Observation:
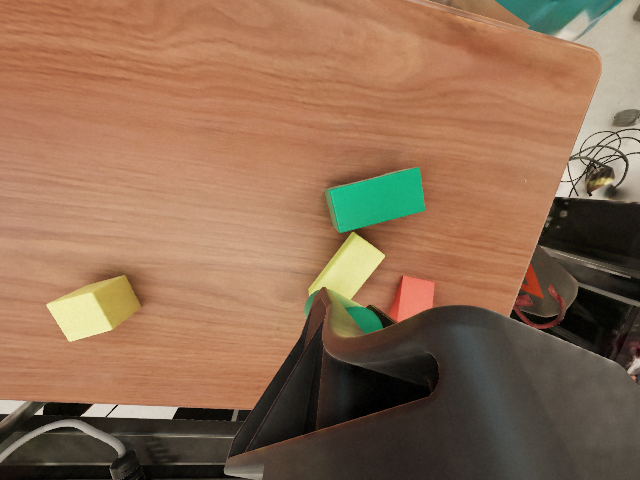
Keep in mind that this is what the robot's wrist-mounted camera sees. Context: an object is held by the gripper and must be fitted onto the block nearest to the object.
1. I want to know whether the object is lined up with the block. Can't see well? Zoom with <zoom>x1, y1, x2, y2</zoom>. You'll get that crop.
<zoom>200, 160, 450, 410</zoom>
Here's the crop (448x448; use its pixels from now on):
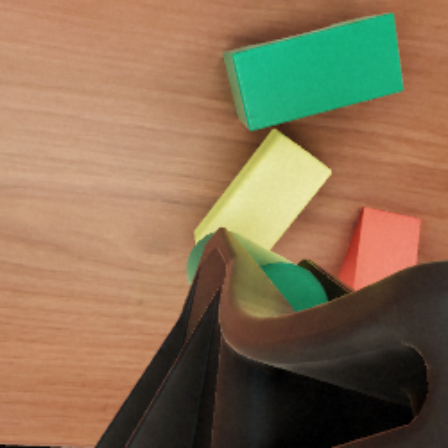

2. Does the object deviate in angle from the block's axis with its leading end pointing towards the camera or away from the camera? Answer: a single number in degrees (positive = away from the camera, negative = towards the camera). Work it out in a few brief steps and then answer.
Leading end at (222, 266)
10 mm back along its center line: (228, 273)
If it were straight, that would be at (224, 280)
The difference has a component of 4.9 px towards the camera
At about 2.31 px/mm, that's 4.9 / 2.31 = 2.1 mm
Its tail end leans asin(2.1 / 10) = 12° that way, so its leading end points away from the camera
Answer: +12

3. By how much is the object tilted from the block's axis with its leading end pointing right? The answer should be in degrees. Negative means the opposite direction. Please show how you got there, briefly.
Leading end at (222, 266)
10 mm back along its center line: (228, 273)
If it were straight, that would be at (224, 280)
The difference has a component of 5.9 px right
At about 2.6 px/mm, that's 5.9 / 2.6 = 2.3 mm
Its tail end leans asin(2.3 / 10) = 13° that way, so its leading end points left
Answer: -13

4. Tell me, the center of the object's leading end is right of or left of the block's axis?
left

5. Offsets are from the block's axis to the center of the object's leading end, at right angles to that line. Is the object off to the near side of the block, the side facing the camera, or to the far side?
far
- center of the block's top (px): (263, 209)
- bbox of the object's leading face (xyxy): [185, 230, 256, 304]
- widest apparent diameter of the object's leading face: 75 px
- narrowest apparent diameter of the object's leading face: 69 px
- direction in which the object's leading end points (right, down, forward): [-0.23, 0.04, 0.97]
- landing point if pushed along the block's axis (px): (219, 255)
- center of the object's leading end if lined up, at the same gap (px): (268, 219)
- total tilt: 18 degrees
